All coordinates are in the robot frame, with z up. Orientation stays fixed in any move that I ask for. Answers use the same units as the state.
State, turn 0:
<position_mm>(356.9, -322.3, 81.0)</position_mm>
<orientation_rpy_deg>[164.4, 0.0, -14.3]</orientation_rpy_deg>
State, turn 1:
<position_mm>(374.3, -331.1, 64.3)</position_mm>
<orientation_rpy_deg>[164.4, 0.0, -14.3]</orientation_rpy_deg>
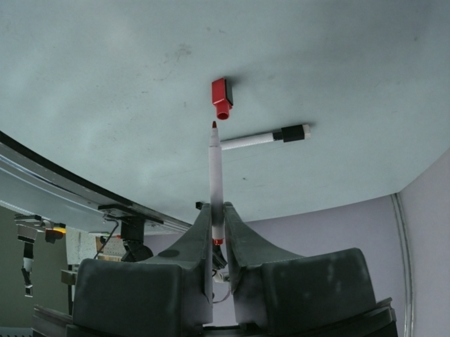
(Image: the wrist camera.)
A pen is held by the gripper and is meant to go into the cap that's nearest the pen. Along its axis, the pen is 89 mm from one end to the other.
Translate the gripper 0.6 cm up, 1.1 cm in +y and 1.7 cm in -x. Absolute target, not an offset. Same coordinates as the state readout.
(357.3, -320.1, 70.3)
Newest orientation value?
[164.4, 0.0, -14.3]
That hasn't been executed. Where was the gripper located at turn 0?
(356.9, -322.3, 81.0)
